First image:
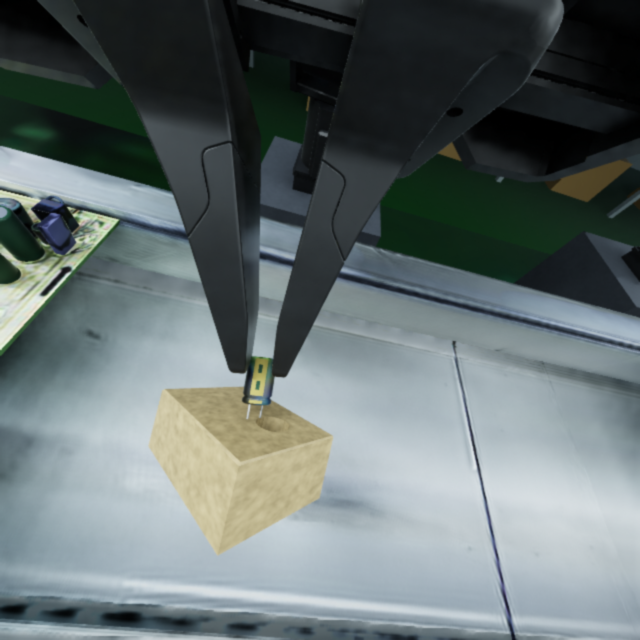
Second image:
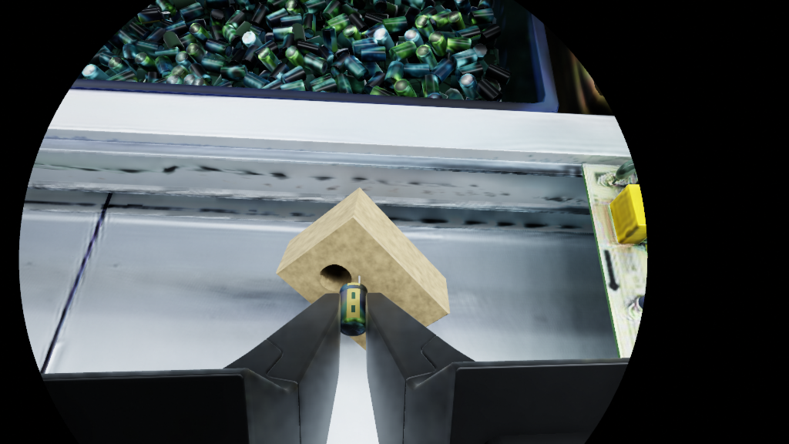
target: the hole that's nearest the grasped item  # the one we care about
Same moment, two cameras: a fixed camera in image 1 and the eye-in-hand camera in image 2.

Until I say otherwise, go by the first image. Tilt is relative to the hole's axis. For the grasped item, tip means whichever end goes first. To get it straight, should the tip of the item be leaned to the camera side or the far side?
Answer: Lean it 12° to the far side.

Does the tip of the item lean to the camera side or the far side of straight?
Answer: It leans to the camera side, by 12°.

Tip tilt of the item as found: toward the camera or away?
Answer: As found, the tip is tilted 12° toward the camera.

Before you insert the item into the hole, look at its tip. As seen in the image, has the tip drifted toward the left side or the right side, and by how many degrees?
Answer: The right side, 5 degrees

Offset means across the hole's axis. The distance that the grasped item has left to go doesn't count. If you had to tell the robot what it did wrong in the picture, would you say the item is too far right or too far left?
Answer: I'd say it's too far left.
